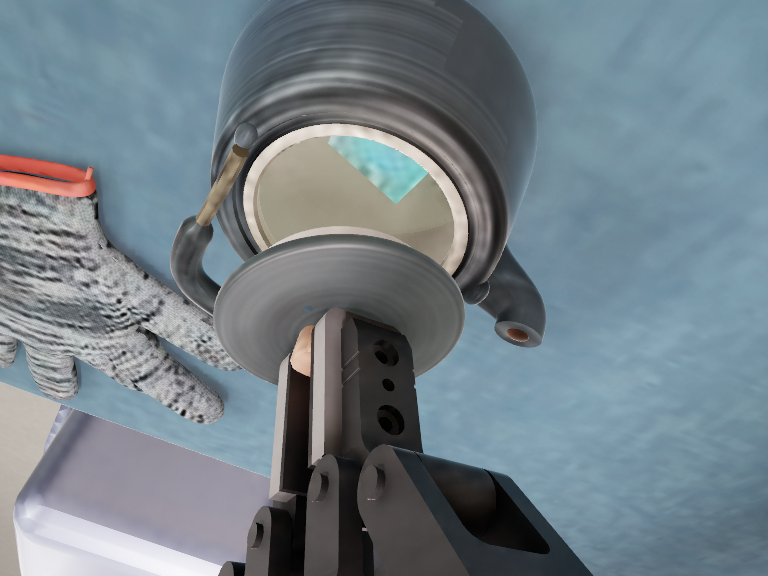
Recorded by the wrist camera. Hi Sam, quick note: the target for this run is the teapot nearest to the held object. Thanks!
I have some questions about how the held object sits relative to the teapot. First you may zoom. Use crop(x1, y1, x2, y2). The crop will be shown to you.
crop(170, 30, 540, 400)
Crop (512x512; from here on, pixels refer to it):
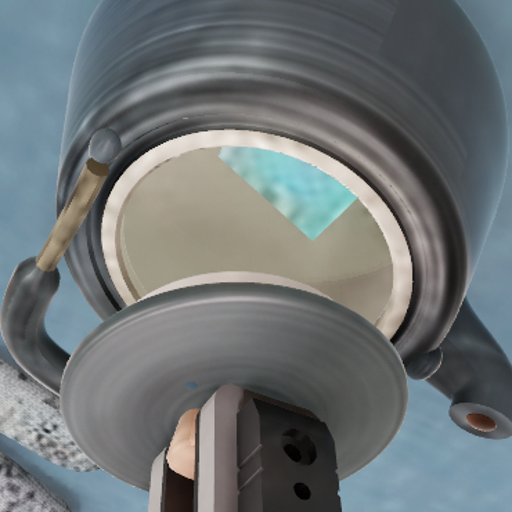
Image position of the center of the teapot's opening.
[253, 272]
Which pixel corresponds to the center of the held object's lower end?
[236, 362]
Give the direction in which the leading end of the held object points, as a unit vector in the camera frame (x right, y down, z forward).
[-0.06, -0.76, 0.65]
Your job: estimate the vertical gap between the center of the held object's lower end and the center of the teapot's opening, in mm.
12.8 mm
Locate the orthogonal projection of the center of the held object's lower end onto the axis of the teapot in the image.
[238, 317]
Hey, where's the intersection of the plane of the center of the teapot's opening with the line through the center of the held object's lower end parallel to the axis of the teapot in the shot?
[251, 317]
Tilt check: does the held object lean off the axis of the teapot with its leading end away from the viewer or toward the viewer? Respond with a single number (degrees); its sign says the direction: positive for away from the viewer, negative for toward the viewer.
-1
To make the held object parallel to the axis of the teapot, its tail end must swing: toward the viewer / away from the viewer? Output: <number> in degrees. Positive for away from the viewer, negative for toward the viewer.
-1
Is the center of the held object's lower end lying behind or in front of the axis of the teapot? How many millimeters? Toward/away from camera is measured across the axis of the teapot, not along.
behind, 11.3 mm
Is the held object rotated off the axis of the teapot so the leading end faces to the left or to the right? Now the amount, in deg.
left, 14°
